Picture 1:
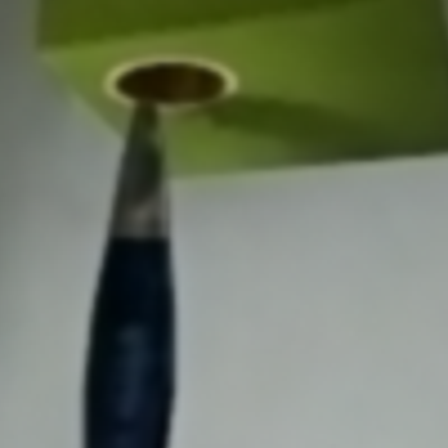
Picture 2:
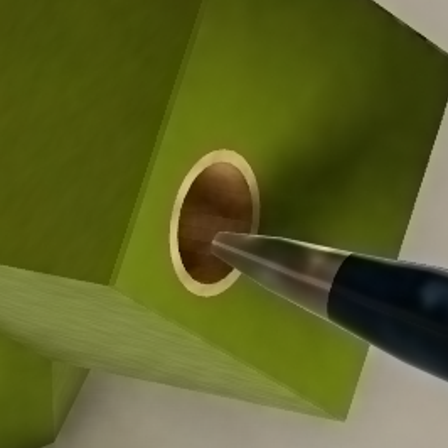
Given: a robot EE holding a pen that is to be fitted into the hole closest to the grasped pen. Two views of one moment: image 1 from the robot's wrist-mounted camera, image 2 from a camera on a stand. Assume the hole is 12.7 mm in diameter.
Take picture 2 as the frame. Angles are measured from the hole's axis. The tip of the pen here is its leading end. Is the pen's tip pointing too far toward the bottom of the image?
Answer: No
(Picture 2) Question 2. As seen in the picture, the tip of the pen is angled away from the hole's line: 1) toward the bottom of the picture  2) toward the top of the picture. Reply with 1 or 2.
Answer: 2
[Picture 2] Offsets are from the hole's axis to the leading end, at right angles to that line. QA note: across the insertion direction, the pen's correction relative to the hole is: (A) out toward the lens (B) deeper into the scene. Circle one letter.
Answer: B
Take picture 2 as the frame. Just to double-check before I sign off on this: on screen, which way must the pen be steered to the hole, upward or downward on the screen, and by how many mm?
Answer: Upward, 1.9 mm
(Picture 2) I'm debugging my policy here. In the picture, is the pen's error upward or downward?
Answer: Downward
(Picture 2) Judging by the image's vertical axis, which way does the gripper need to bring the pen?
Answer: Up
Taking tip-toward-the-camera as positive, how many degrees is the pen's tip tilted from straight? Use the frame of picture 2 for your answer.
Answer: 13 degrees
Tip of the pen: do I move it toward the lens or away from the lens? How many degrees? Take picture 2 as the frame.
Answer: Away from the lens, 13°
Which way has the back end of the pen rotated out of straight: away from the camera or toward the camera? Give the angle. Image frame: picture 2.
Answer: Away from the camera, 13°
